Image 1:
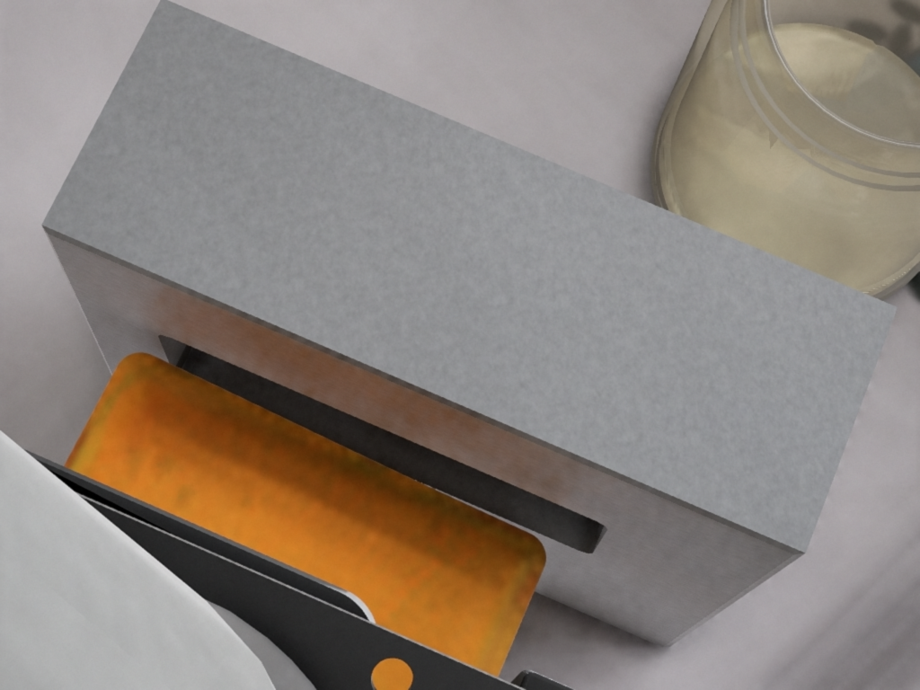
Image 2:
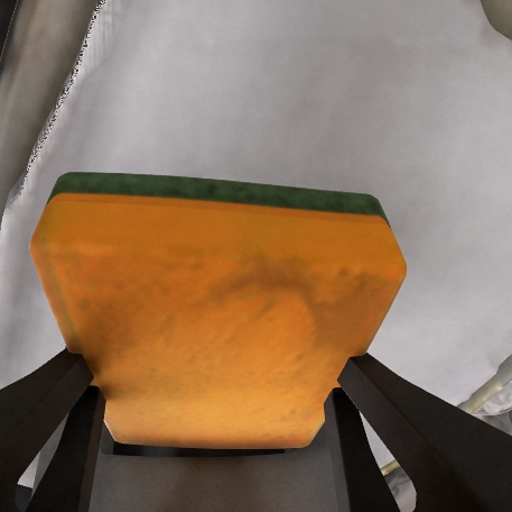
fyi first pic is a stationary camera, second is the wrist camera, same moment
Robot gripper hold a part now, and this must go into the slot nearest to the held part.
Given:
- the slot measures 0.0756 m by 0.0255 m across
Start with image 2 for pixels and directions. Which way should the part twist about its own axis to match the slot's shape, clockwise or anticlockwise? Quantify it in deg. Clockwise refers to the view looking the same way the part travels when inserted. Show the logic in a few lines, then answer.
Across its leading end, its midline runs from [120, 418] to [303, 422]
Matched to the slot, that would run from [119, 421] to [303, 419]
So it's rolled about 2° clockwise
Answer: 2 degrees anticlockwise
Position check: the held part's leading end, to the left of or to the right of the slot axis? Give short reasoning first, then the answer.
Leading end at [212, 423], slot at [198, 427]
Gap along the axis ≈ 5.0 mm
Pushed straight in, it lands at [212, 429]
Its miss has a component of 14.0 px to the right
Scale that way ≈ 2.6 px/mm
Offset = 14.0 / 2.6 = 5.4 mm
Answer: Right
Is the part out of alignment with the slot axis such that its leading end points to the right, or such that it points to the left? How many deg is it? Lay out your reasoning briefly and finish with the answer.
Leading end at [212, 423]
50 mm back along its center line: [217, 359]
If it were straight, that would be at [214, 341]
The difference has a component of 3.1 px to the right
At about 3.55 px/mm, that's 3.1 / 3.55 = 0.9 mm
Its tail end leans asin(0.9 / 50) = 1° that way, so its leading end points to the left
Answer: 1 degree left
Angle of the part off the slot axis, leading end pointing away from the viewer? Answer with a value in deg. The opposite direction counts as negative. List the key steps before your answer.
If it were straight, the part would be seen about 28° from end-on
It's seen about 21° from end-on
Its tail end leans 28 - 21 = 7° toward the viewer, so its leading end points away from the viewer
Answer: 7
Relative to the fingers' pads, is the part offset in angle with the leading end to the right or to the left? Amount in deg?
1 degree left
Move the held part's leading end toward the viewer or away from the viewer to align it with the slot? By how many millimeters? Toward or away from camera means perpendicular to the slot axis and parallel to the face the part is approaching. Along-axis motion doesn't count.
0.6 mm away
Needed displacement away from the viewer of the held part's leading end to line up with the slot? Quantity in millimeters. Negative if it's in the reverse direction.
0.6
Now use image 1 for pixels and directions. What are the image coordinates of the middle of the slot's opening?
[381, 447]
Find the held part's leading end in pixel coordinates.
[336, 461]
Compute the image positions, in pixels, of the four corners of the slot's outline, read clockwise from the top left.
[156, 331], [612, 527], [590, 555], [171, 374]
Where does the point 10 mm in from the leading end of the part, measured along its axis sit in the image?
[309, 516]
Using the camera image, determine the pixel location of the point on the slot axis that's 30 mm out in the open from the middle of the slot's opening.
[302, 621]
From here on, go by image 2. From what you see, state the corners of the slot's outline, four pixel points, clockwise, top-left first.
[105, 398], [289, 397], [298, 452], [97, 454]
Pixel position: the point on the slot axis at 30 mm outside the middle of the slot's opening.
[196, 386]
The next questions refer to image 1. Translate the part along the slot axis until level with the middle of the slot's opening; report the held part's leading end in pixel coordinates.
[349, 432]
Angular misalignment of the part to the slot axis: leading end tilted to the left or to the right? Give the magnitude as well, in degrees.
1 degree right
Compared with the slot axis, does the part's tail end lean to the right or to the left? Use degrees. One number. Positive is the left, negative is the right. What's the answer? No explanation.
1
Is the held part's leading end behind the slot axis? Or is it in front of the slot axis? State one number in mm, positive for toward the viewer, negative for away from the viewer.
0.2
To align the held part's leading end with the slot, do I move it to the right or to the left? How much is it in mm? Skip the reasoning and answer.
5.4 mm right
